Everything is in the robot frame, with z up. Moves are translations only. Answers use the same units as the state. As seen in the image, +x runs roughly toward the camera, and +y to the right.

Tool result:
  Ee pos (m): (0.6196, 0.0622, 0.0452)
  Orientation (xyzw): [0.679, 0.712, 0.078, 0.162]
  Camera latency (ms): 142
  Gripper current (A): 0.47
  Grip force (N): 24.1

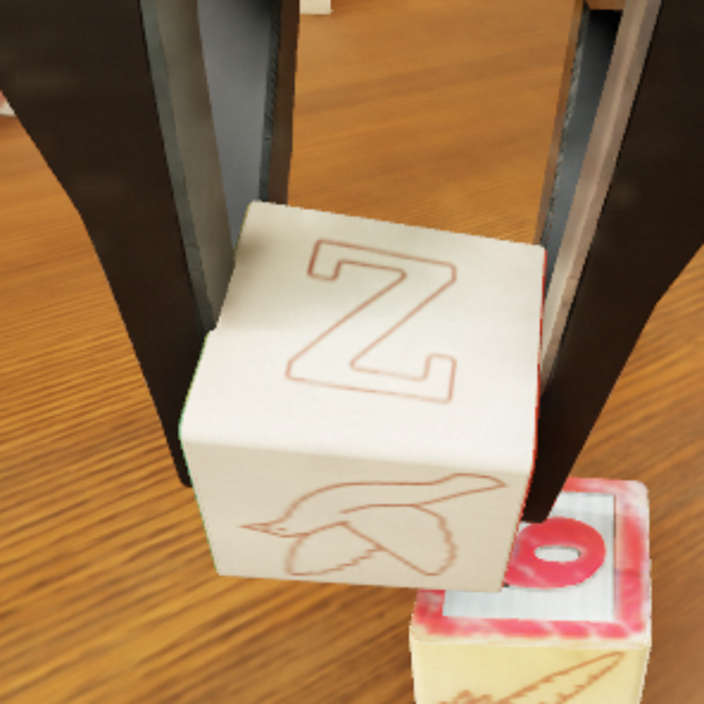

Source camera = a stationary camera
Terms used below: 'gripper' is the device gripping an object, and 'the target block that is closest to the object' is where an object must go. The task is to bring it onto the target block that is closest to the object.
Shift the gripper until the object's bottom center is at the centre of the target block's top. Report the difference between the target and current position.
(-0.0002, 0.0194, -0.0132)
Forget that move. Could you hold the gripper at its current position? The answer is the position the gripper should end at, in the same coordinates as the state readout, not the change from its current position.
(0.6196, 0.0622, 0.0452)
